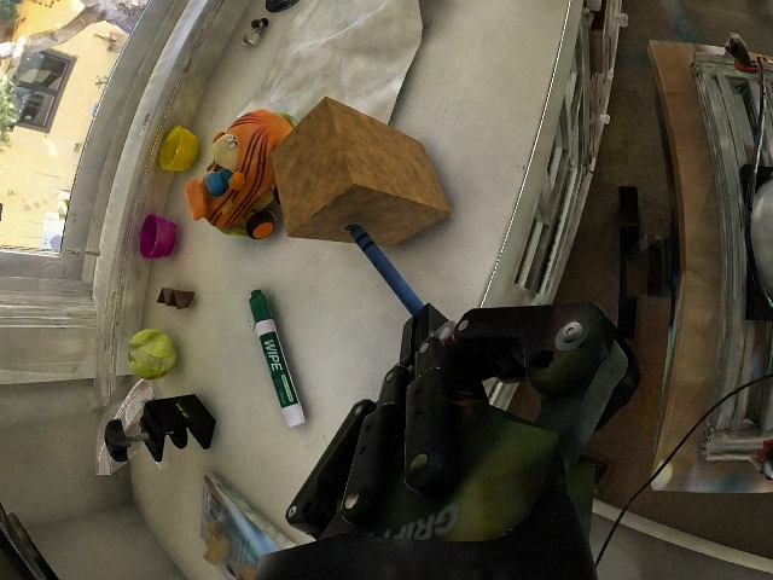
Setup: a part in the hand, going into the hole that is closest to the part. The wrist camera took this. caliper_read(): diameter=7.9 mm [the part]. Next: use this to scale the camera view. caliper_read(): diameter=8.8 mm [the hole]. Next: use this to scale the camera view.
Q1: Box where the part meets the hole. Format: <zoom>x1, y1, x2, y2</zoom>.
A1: <zoom>290, 180, 420, 310</zoom>
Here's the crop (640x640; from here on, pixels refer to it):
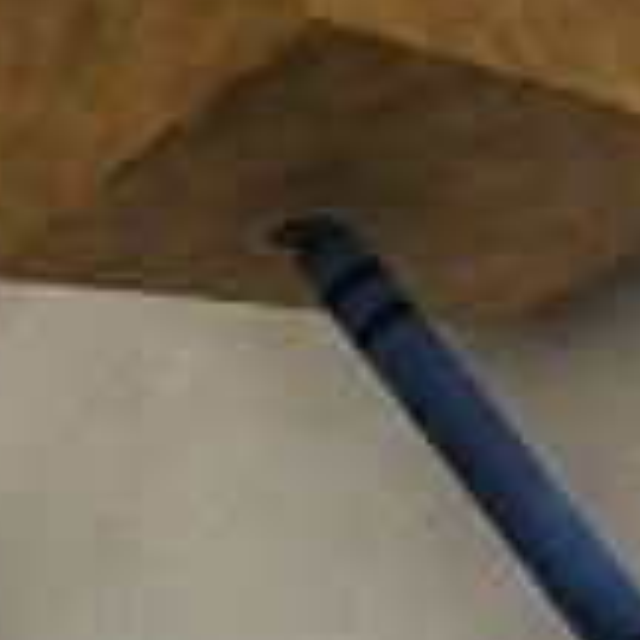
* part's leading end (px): (319, 242)
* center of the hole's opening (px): (299, 232)
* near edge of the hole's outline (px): (294, 217)
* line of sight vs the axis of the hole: 67 degrees
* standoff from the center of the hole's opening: 5 mm
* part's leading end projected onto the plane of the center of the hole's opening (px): (308, 204)
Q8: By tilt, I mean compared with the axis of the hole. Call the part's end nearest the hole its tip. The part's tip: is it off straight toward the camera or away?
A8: Away, by 4°.
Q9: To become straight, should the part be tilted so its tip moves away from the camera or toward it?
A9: It should be tilted so its tip moves toward the camera.
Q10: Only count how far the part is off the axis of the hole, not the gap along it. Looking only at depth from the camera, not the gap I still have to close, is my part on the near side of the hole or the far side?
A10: It's on the near side.
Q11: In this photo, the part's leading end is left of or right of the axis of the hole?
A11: right
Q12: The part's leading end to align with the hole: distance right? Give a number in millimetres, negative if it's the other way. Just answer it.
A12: -2
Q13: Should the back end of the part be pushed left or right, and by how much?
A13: Left, 19°
